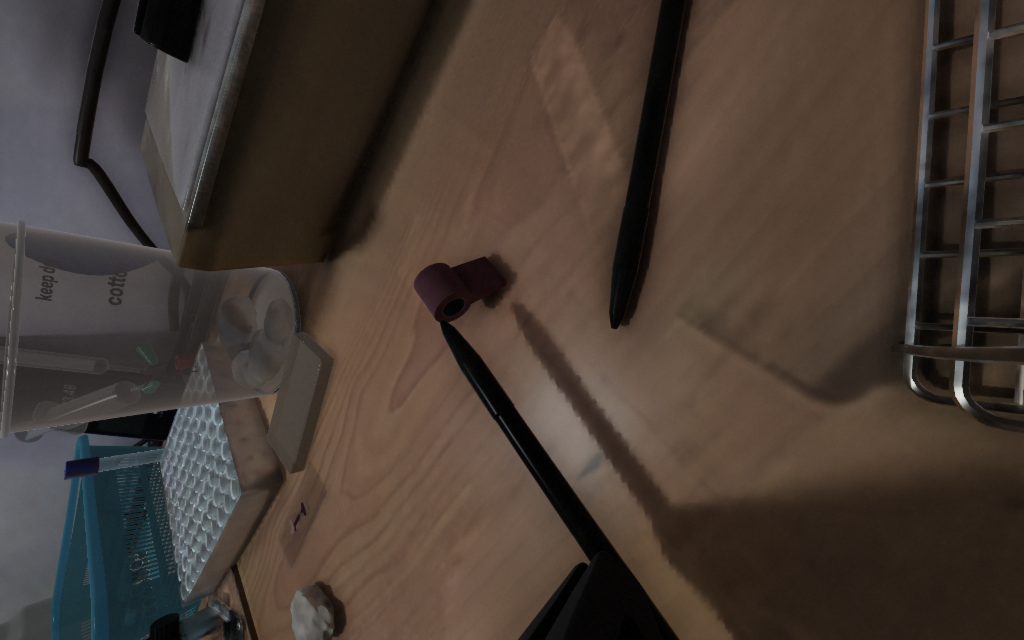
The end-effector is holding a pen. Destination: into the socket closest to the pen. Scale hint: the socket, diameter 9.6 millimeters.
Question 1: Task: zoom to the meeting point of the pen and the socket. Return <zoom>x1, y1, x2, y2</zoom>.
<zoom>360, 280, 480, 400</zoom>
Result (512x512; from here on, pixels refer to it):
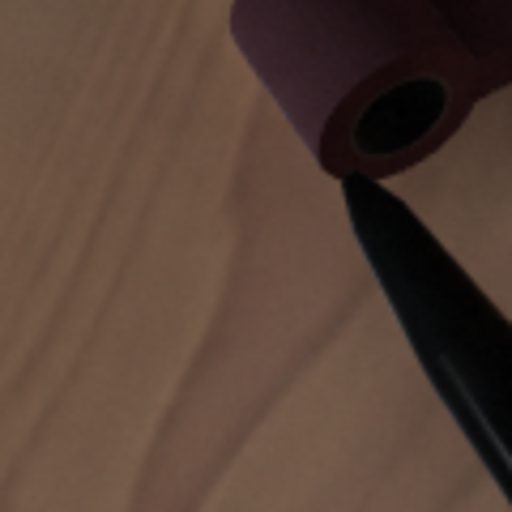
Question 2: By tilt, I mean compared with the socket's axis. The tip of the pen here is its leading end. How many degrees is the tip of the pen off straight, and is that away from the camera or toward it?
5°, toward the camera
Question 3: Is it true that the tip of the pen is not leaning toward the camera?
No
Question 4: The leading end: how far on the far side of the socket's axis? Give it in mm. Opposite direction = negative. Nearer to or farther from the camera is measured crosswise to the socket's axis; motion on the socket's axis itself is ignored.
-4
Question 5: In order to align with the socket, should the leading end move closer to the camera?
no
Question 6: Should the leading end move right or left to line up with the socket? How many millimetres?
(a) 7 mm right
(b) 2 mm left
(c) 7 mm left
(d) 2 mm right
a
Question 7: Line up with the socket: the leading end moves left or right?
right
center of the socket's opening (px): (401, 117)
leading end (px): (350, 176)
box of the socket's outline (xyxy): [354, 78, 446, 155]
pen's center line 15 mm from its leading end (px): (439, 306)
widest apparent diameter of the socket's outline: 105 px
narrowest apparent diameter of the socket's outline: 57 px
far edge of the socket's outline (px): (416, 140)
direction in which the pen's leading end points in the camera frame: [-0.58, -0.73, 0.37]
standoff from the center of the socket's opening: 5 mm
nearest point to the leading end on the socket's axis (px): (427, 153)
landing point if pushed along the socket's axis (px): (323, 138)
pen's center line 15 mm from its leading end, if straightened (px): (437, 301)
